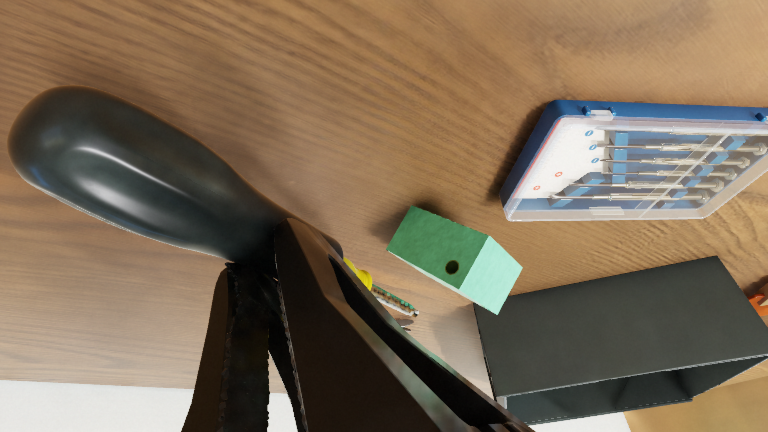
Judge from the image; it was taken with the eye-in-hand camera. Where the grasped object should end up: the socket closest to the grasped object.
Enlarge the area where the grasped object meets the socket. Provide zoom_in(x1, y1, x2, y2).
zoom_in(300, 202, 530, 432)
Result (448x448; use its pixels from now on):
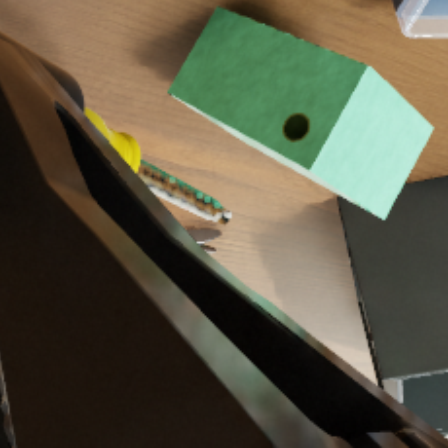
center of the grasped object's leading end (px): [229, 218]
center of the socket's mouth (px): [296, 127]
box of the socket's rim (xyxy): [284, 114, 308, 139]
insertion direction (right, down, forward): [0.58, 0.43, 0.69]
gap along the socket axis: 1.74 cm
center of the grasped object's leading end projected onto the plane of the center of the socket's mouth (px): [266, 236]
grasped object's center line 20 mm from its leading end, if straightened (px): [179, 193]
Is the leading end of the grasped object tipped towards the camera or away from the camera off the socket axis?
away
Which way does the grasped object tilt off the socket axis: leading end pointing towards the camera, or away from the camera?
away
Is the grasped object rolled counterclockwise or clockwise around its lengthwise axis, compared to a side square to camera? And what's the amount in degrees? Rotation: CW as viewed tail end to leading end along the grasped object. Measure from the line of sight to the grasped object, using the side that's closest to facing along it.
Can't tell exactly from this view: somewhere between 23 deg clockwise and 6 deg counterclockwise. A closer look or another angle would help.
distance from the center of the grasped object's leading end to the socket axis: 2.82 cm
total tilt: 7 deg
